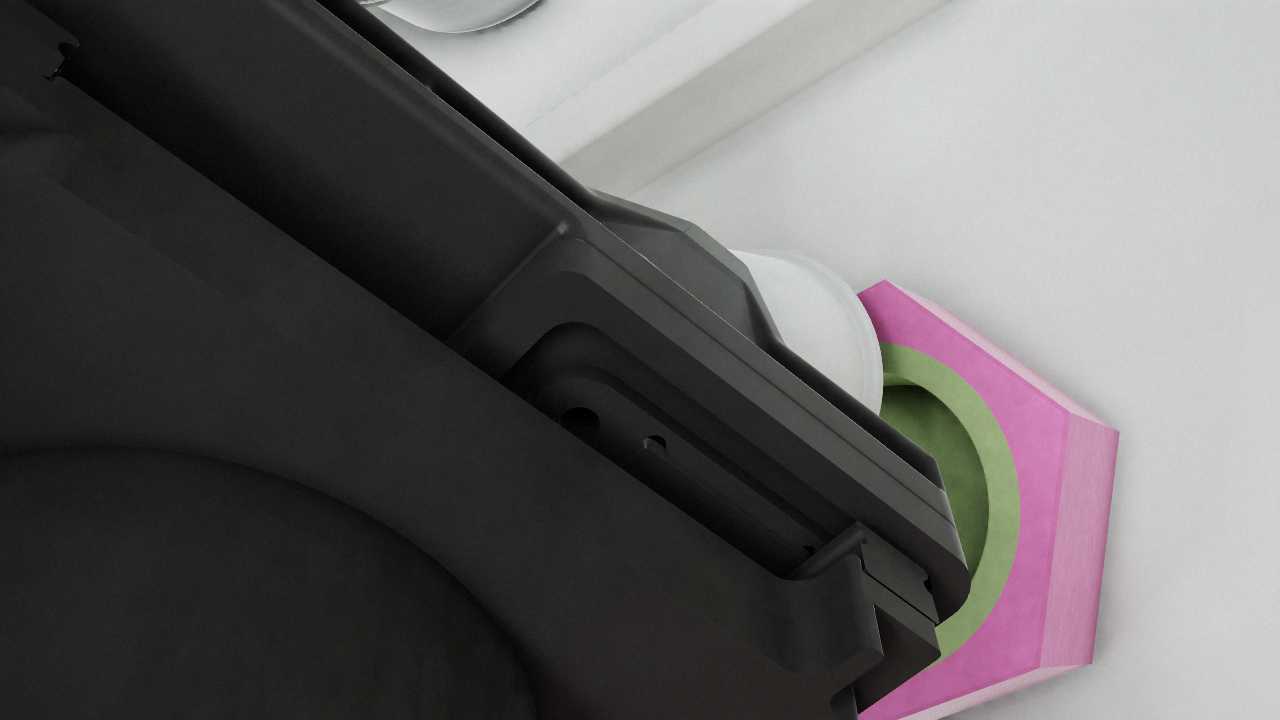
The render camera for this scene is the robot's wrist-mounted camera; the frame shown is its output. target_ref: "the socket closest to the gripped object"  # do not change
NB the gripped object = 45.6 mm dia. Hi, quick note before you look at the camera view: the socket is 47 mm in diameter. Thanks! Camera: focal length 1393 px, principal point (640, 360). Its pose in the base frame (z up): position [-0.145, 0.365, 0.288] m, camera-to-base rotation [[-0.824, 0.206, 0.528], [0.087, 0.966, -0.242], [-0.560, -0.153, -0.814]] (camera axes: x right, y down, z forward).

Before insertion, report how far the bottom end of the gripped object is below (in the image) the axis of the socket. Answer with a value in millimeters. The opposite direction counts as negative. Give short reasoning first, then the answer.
Leading end at (761, 384), socket at (852, 509)
Gap along the axis ≈ 8.0 mm
Pushed straight in, it lands at (783, 390)
Its miss has a component of 101.0 px toward the top of the picture
Scale that way ≈ 5.86 px/mm
Offset = 101.0 / 5.86 = 17.2 mm
Answer: -17.2
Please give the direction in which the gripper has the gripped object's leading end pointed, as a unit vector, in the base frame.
[-0.02, -0.07, -1.00]
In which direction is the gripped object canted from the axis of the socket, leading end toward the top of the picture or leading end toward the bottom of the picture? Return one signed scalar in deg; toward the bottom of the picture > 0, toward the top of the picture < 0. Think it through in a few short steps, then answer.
Leading end at (761, 384)
10 mm back along its center line: (730, 379)
If it were straight, that would be at (731, 375)
The difference has a component of 4.2 px toward the bottom of the picture
At about 6.09 px/mm, that's 4.2 / 6.09 = 0.7 mm
Its tail end leans asin(0.7 / 10) = 4° that way, so its leading end points toward the top of the picture
Answer: -4
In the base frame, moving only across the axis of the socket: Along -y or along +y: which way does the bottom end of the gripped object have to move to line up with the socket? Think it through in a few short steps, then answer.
Move toward the bottom of the picture ≈ 17.2 mm, along [0.36, 0.93, 0.00]
Move to the far side ≈ -17.7 mm, along [0.93, -0.36, 0.00]
y: 17.2 × 0.93 + -17.7 × -0.36 = 22.4 mm
Answer: +y
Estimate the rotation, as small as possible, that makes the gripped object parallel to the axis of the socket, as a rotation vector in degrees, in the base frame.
[4, -1, 0]
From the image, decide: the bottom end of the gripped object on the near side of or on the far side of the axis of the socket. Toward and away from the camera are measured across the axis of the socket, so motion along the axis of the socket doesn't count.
far side
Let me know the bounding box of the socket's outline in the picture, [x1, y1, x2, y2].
[731, 370, 988, 652]
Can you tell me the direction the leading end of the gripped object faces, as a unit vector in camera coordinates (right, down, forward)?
[0.57, 0.08, 0.82]
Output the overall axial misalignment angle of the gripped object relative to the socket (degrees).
4 deg
